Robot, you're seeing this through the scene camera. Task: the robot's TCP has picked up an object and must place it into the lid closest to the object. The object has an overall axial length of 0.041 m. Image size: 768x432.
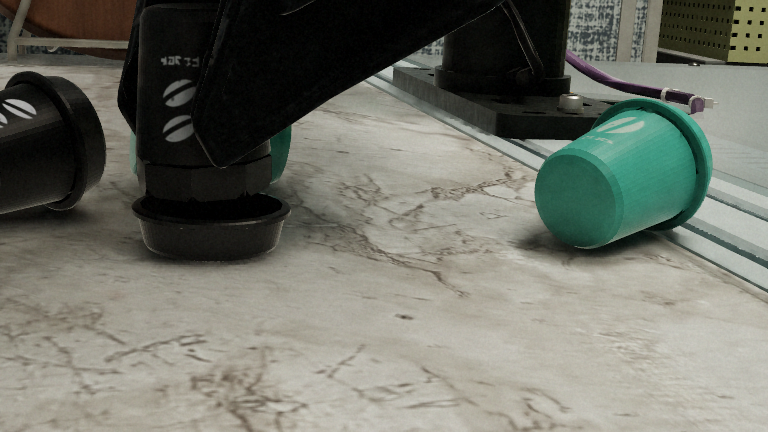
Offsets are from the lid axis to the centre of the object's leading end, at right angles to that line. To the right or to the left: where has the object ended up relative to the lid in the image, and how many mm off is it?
To the left, 1.8 mm

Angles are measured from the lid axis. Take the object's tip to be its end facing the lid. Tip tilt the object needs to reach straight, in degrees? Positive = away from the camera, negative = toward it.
-2°

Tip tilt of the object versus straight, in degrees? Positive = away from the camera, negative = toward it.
+2°

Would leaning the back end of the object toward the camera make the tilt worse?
Yes

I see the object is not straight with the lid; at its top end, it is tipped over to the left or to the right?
It is tipped to the left.

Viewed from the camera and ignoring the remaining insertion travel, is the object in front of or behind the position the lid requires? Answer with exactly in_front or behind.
behind

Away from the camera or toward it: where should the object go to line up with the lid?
Toward it

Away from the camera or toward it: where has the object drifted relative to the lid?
Away from it
